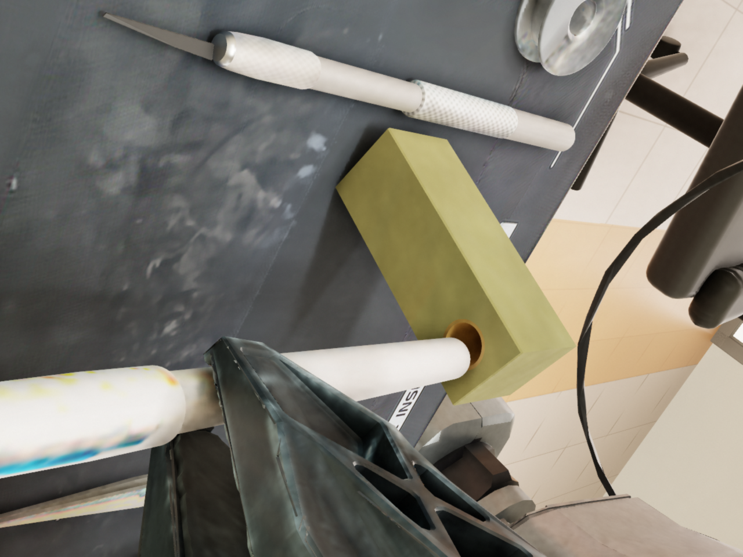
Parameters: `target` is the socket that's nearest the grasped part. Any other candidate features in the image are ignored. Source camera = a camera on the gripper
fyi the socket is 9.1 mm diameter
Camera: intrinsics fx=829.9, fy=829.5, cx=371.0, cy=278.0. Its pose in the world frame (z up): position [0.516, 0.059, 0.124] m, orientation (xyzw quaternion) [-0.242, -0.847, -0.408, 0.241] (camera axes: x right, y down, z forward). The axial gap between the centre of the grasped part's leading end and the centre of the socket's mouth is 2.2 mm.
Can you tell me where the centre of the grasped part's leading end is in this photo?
[450, 358]

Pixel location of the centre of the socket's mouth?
[463, 344]

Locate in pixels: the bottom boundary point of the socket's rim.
[465, 367]

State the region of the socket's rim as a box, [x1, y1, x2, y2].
[445, 322, 481, 367]

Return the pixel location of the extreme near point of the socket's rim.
[481, 342]

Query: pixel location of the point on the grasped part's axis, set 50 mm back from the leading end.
[332, 377]

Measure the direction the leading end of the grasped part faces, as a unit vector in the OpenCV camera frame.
[0.43, 0.03, 0.90]

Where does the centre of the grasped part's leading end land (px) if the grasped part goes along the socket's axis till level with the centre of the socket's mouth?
[457, 357]

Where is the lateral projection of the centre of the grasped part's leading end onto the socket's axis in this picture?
[456, 345]

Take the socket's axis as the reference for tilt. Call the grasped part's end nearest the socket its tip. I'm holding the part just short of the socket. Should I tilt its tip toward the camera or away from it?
Toward the camera.

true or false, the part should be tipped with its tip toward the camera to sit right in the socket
true

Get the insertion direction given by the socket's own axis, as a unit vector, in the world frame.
[-0.67, 0.74, 0.00]

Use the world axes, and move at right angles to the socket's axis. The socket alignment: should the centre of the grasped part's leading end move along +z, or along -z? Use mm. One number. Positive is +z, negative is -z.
-0.4

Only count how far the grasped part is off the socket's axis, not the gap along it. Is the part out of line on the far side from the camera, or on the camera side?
On the far side from the camera, 1.8 mm.

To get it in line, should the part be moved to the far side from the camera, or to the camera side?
To the camera side, 1.8 mm.

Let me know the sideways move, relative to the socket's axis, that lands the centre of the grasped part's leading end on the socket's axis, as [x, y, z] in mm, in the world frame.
[-2.2, -2.0, -0.4]

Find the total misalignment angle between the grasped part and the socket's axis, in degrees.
16.7 deg
